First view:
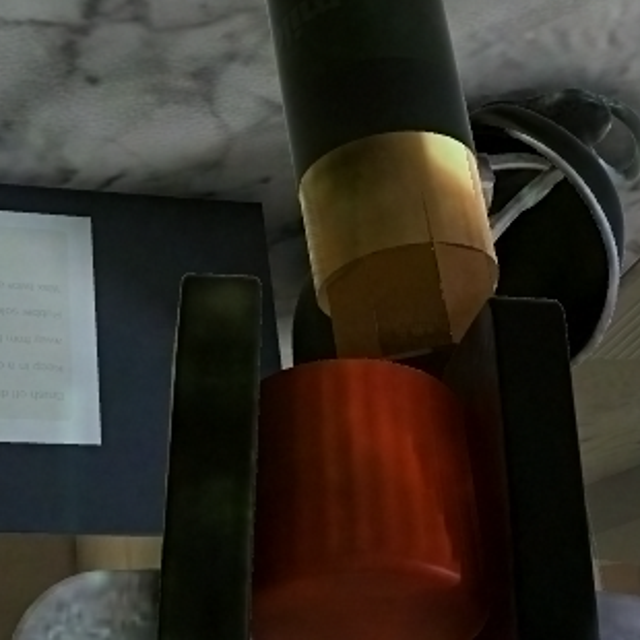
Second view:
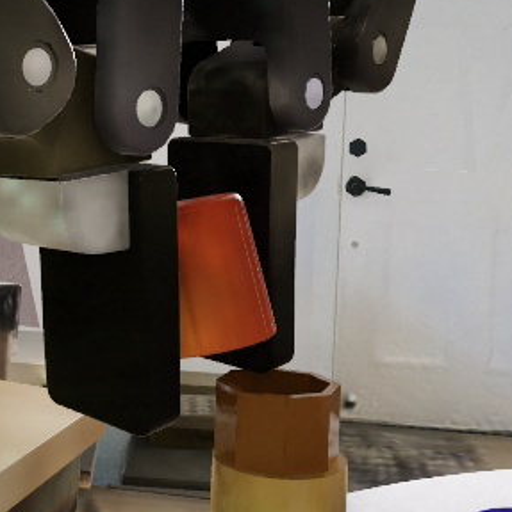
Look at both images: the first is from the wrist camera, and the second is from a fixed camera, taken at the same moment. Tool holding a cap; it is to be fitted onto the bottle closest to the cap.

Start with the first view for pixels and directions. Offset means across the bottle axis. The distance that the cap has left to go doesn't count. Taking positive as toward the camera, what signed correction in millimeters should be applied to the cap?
-9.3 mm
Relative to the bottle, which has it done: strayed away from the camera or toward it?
toward
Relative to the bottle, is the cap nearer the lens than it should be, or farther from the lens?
Nearer
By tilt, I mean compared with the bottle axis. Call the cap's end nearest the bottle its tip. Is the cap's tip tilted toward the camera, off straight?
No.
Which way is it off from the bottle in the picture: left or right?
Left
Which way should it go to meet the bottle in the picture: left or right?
Right
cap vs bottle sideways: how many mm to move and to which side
8.8 mm, right
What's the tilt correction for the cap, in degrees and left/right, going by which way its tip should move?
4° left
